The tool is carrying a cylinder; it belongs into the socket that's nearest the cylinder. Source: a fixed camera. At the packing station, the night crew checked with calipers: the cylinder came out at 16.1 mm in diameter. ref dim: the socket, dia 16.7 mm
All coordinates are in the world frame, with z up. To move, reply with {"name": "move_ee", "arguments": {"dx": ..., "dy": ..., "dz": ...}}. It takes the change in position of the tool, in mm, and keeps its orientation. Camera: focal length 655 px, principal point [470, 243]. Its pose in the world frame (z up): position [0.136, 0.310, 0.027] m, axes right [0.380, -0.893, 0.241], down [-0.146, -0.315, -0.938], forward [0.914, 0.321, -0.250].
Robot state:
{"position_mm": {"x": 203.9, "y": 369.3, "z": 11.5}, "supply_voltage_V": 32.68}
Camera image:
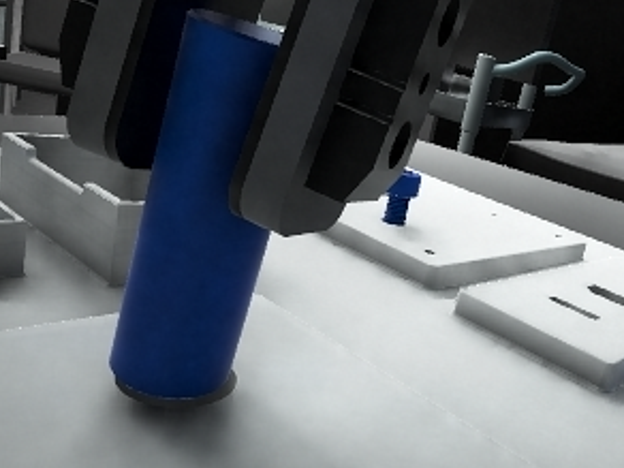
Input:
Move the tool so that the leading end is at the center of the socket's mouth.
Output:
{"name": "move_ee", "arguments": {"dx": 3.3, "dy": 1.5, "dz": -3.4}}

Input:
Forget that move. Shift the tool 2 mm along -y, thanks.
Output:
{"name": "move_ee", "arguments": {"dx": 0.0, "dy": -2.0, "dz": 0.0}}
